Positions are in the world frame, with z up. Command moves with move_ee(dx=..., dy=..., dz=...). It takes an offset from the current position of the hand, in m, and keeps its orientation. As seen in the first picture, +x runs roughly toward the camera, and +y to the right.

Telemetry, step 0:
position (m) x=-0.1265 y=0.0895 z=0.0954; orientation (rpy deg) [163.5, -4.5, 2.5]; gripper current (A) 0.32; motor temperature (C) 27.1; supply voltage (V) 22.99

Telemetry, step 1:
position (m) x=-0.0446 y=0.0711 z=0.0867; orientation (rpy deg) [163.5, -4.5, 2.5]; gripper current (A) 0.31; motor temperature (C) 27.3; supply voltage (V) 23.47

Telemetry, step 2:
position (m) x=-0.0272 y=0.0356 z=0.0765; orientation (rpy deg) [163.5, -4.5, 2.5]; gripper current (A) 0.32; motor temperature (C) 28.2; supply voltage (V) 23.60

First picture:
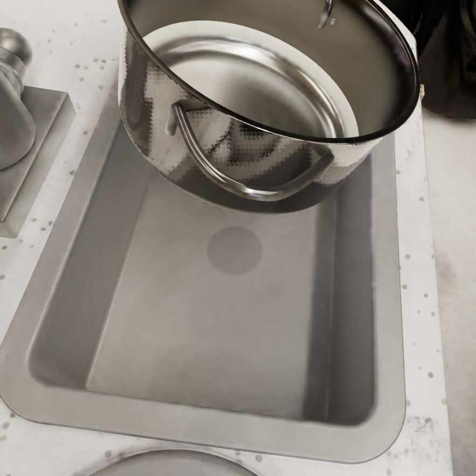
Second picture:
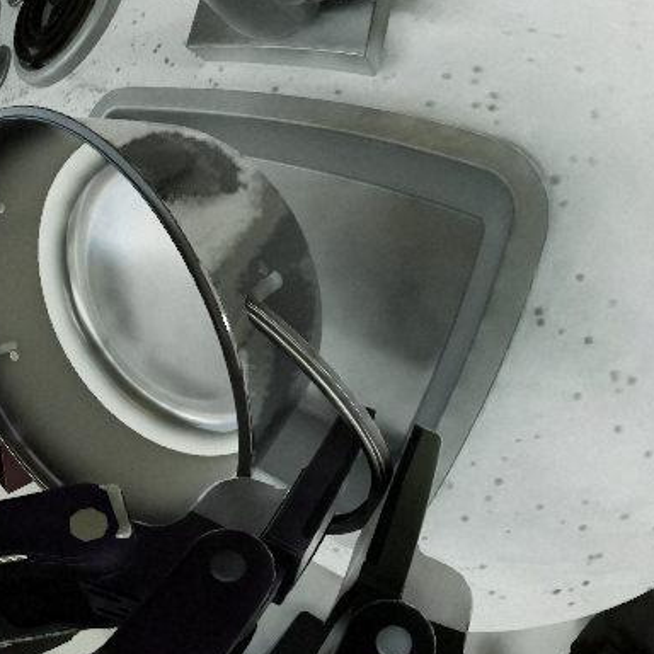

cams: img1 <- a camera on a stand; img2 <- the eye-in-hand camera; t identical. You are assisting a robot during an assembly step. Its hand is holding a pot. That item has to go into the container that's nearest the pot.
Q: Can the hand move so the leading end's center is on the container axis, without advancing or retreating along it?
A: move_ee(dx=0.0117, dy=0.0030, dz=0.0000)
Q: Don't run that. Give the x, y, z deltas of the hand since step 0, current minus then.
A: x=0.0993 y=-0.0539 z=-0.0189
